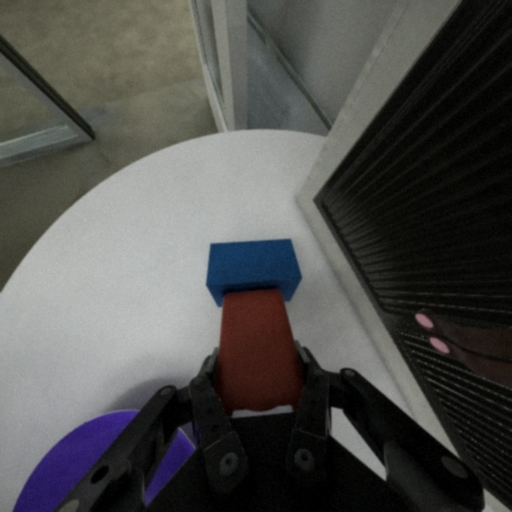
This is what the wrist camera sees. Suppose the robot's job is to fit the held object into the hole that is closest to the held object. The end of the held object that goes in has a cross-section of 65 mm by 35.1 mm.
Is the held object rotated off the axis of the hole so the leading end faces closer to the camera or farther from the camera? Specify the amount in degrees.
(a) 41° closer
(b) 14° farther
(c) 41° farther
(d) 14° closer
b
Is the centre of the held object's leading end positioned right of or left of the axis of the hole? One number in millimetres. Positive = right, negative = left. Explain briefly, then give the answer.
Leading end at (252, 297), hole at (250, 293)
Gap along the axis ≈ 6.9 mm
Pushed straight in, it lands at (252, 292)
Its miss has a component of 1.8 px right
Scale that way ≈ 0.84 px/mm
Offset = 1.8 / 0.84 = 2.1 mm
=> 2.1
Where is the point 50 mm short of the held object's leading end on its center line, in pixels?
(256, 343)
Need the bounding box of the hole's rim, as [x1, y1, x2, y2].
[219, 284, 280, 301]
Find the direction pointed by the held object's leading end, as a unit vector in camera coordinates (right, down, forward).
[-0.08, -0.64, 0.76]
